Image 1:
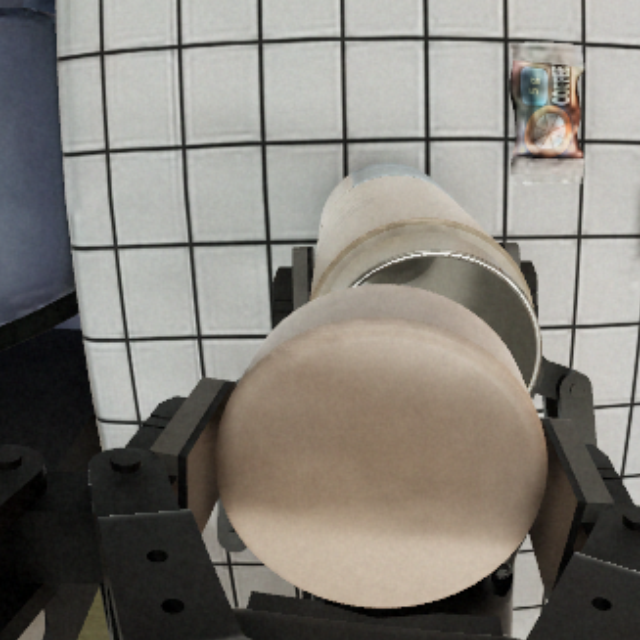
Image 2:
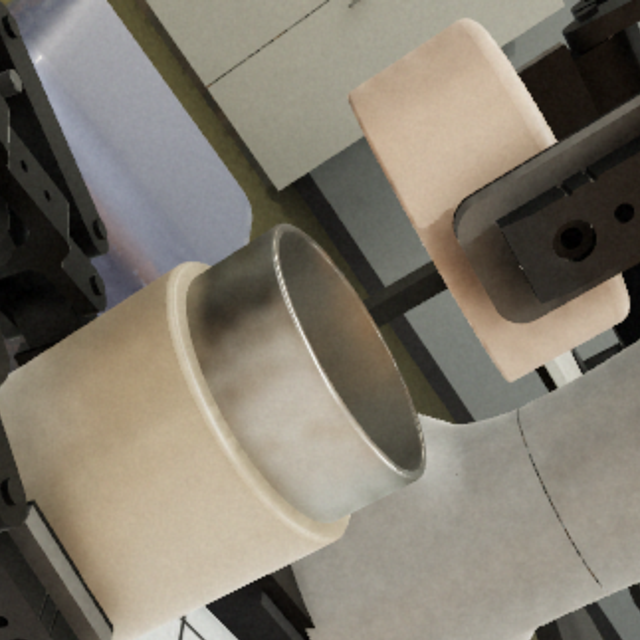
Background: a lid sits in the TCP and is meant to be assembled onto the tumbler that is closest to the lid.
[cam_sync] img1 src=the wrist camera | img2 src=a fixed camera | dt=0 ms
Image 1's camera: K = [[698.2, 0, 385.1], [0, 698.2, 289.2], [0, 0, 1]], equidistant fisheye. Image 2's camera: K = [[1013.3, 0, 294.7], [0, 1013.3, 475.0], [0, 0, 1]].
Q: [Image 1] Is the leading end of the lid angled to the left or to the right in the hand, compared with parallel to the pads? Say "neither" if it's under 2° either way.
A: neither

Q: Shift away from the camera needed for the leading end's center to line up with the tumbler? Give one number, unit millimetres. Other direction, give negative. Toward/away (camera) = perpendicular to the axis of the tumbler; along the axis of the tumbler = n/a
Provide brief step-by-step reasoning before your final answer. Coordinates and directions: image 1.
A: Image 1: leading end at (383, 424), tumbler at (432, 361)
Image 2: leading end at (430, 241), tumbler at (355, 349)
Let g be the gap along the axis, d the offset away from image 1's camera, and s the offset to the right in image 1
s ≈ -14.3 mm
In image 1 it looks 9.8 mm out along the axis: 0.39 g + 0.91 d + 0.1 s = 9.8
In image 2 it looks 22.9 mm out along the axis: 0.97 g - 0.15 d - 0.19 s = 22.9
Solving: g = 21.3 mm, d = 3.2 mm
Final answer: -3.2

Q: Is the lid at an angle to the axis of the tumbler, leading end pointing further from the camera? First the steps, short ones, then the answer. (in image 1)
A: Leading end at (383, 424)
20 mm back along its center line: (380, 468)
If it were straight, that would be at (389, 470)
The difference has a component of 3.9 px nearer to the camera
At about 4.39 px/mm, that's 3.9 / 4.39 = 0.9 mm
Its tail end leans asin(0.9 / 20) = 3° that way, so its leading end points further from the camera
Final answer: yes

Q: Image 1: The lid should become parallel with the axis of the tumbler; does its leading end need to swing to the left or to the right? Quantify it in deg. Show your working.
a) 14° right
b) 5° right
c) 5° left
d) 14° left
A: Leading end at (383, 424)
20 mm back along its center line: (380, 468)
If it were straight, that would be at (389, 470)
The difference has a component of 8.3 px to the left
At about 5.16 px/mm, that's 8.3 / 5.16 = 1.6 mm
Its tail end leans asin(1.6 / 20) = 5° that way, so its leading end points to the right
Final answer: c
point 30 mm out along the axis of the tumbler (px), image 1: (450, 415)
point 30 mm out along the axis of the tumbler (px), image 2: (493, 271)
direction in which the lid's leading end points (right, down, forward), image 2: [-0.84, 0.47, 0.26]
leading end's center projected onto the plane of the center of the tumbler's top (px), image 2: (338, 295)
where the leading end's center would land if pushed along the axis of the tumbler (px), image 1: (378, 385)

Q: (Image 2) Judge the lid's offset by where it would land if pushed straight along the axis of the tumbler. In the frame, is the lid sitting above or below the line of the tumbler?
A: Above

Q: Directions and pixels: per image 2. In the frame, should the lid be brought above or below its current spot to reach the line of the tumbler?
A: Below

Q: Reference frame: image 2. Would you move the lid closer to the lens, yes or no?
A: Yes
